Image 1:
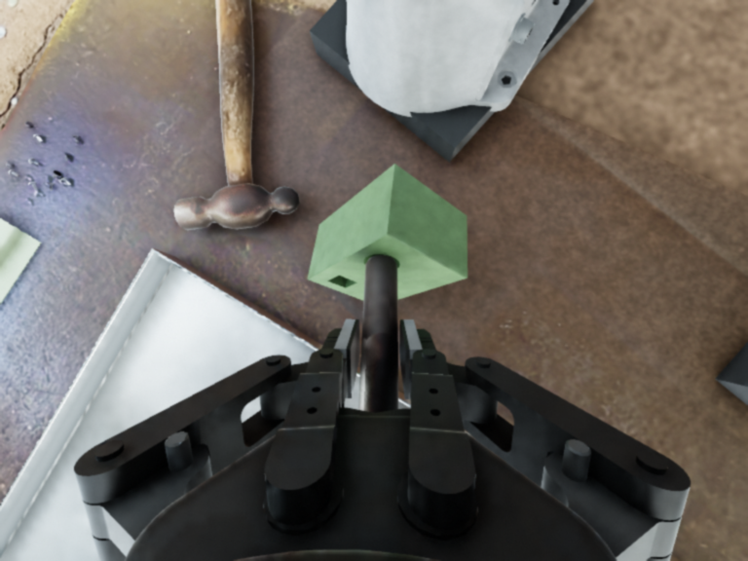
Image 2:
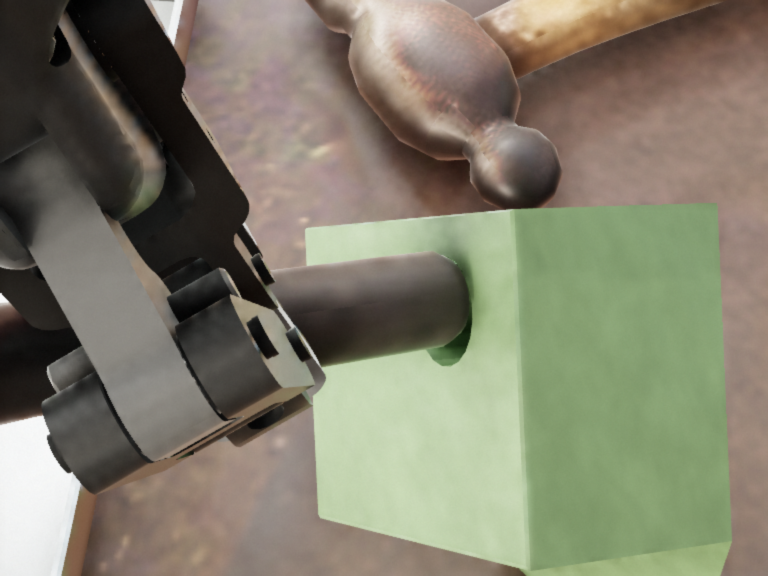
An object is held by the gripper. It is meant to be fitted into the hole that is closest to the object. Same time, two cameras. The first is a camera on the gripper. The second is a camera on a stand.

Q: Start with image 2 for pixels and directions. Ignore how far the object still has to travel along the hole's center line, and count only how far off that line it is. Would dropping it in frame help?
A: Yes

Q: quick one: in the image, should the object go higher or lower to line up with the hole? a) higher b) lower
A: b

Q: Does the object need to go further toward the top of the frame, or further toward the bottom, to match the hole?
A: Further toward the bottom

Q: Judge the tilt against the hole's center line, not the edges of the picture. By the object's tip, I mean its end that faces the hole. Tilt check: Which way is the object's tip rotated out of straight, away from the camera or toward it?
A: The tip is rotated 2° away from the camera.

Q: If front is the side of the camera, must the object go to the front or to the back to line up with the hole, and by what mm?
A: To the back, 3.3 mm.

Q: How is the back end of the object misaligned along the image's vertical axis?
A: Tilted down

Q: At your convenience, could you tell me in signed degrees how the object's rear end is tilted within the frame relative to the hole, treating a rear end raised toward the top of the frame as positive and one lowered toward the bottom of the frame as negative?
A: -4°

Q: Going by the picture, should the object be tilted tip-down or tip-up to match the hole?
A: tip-down
